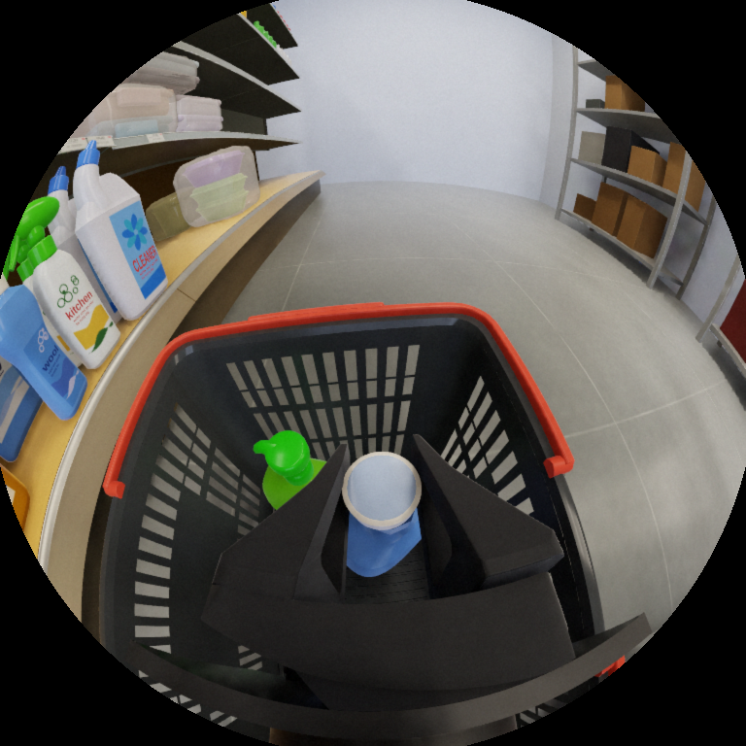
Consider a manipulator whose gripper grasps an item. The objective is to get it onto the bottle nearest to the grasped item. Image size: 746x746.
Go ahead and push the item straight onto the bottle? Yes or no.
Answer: No. Tilt the item's back end 5° toward the top of the picture, pivoting on its lower end. Shift the item 4 mm right and 2 mm toward the bottom of the picture. Then guide it straight on.
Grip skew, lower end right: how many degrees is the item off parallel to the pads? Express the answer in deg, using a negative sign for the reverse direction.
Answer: +1
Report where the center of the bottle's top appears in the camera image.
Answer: (390, 503)
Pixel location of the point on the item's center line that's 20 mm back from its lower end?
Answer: (381, 487)
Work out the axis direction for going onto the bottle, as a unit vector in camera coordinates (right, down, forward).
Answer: [0.02, 0.68, 0.74]
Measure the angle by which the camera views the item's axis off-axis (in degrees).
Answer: 11°
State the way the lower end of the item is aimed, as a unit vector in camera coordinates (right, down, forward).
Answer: [0.04, 0.62, 0.79]
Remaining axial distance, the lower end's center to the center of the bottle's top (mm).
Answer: Can't tell exactly from nearly end-on: roughly 1 to 14 mm. A look from the side would help.
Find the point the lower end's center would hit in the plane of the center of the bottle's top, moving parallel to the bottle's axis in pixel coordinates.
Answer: (382, 499)
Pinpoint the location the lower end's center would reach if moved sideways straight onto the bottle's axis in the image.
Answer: (390, 502)
